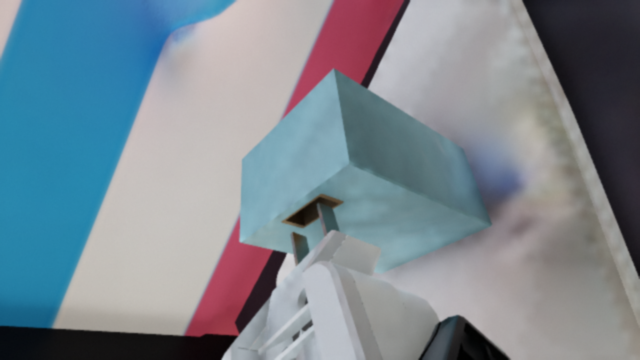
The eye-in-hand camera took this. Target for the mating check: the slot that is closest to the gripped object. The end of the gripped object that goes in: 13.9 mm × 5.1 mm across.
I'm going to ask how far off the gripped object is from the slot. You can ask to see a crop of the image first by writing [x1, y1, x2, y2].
[210, 100, 470, 360]
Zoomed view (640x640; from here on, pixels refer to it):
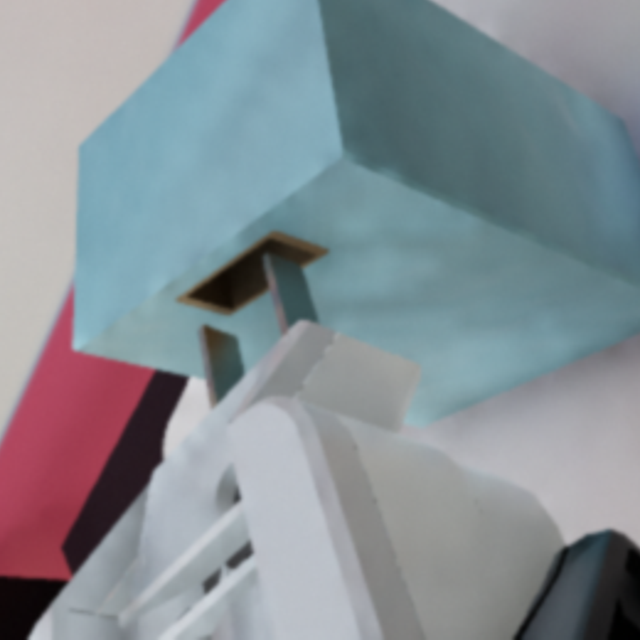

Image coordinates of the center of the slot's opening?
[250, 276]

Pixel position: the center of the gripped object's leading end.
[248, 298]

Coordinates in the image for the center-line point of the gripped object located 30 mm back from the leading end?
[304, 537]

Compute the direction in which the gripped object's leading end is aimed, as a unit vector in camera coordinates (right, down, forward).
[-0.18, -0.63, 0.76]

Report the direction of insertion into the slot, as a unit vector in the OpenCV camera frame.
[-0.09, -0.83, 0.55]

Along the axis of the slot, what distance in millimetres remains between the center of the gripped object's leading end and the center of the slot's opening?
4.1 mm

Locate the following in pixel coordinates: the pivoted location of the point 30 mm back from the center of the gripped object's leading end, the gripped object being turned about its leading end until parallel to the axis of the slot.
[273, 577]

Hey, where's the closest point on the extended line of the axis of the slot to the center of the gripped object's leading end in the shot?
[252, 307]

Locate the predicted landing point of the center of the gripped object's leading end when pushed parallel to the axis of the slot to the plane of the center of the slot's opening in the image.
[246, 266]

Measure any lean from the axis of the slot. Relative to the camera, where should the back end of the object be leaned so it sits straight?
Away from the camera

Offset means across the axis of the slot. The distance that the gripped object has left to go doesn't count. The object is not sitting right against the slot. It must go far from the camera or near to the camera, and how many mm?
Far from the camera, by 2.4 mm.

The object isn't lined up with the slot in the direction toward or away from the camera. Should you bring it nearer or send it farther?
Farther
